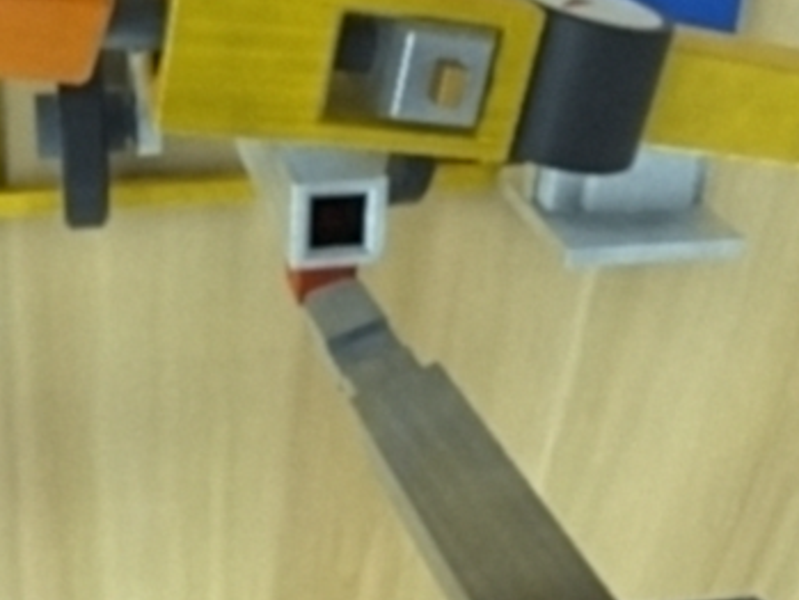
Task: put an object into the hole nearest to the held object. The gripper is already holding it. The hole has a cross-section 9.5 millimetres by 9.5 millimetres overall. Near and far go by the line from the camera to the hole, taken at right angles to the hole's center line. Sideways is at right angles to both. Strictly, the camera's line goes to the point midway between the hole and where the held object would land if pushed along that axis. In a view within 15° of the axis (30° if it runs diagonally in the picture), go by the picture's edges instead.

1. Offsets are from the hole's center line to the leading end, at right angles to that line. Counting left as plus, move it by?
-6.7 mm
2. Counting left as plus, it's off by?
6.7 mm
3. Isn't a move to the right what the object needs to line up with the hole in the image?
Yes
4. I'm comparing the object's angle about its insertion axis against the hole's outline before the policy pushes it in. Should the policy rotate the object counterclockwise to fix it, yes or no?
No.
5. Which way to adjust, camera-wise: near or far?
Near.
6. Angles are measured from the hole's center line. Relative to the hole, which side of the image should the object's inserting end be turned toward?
Right
